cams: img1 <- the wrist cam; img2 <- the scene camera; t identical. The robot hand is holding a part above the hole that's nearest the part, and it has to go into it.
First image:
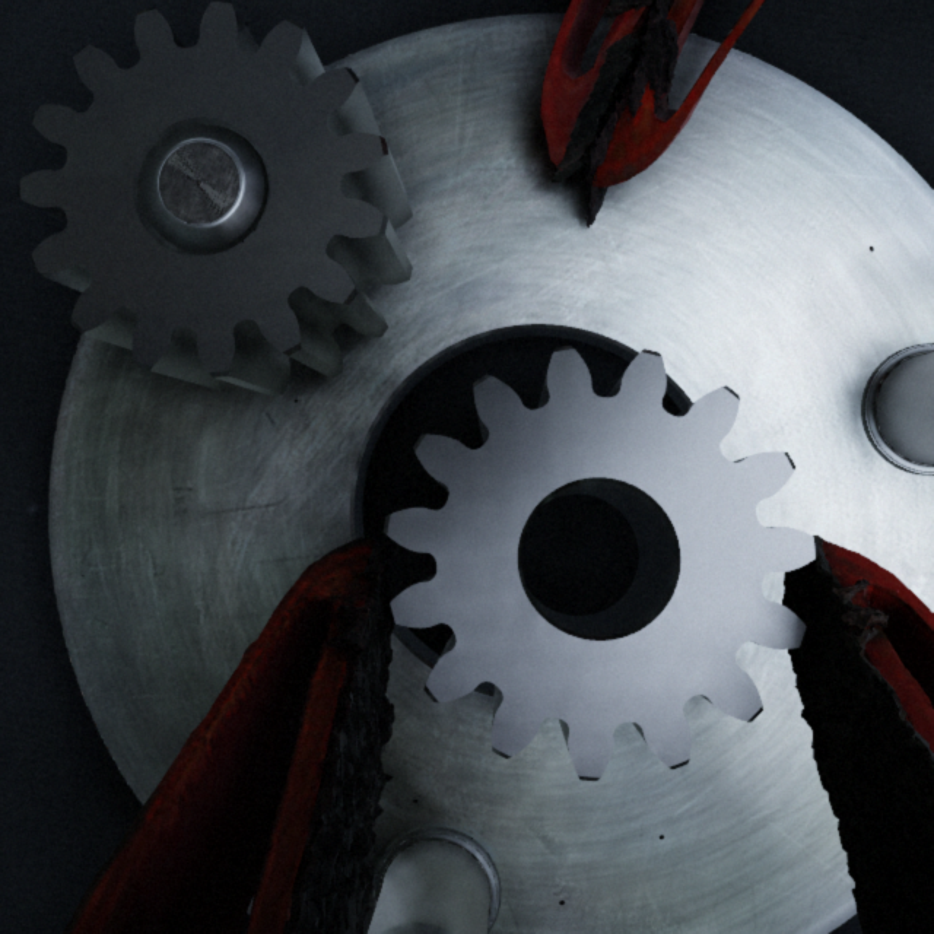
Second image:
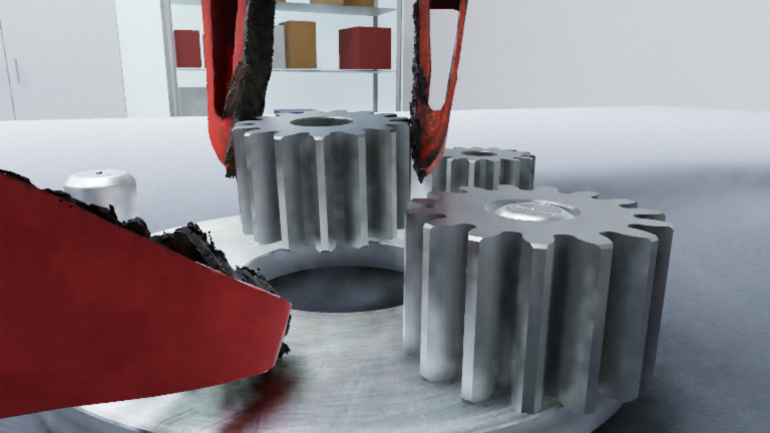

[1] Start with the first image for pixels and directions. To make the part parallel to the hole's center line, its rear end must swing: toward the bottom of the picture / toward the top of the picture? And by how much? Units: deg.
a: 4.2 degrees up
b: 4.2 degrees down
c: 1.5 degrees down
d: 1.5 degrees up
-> b
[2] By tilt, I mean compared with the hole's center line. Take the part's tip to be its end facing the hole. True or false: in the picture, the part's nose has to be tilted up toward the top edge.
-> True
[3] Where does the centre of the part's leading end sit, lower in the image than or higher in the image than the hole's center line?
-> Lower
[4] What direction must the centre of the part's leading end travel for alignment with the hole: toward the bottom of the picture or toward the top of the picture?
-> Up
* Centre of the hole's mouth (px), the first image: [537, 512]
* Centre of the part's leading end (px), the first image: [577, 554]
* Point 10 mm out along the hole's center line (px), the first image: [539, 516]
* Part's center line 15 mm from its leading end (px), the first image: [588, 556]
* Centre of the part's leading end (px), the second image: [327, 221]
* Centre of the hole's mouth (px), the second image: [344, 269]
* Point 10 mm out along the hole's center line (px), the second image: [343, 231]
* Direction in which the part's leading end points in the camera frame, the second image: [0.02, 0.95, 0.31]
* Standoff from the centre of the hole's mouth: 11.0 mm
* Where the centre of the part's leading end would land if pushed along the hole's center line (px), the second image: [328, 263]
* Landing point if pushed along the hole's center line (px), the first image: [572, 547]
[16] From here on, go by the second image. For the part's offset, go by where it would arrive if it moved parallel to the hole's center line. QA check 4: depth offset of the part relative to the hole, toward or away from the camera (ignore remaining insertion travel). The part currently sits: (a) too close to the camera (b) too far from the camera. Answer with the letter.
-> b
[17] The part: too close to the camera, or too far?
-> Too far
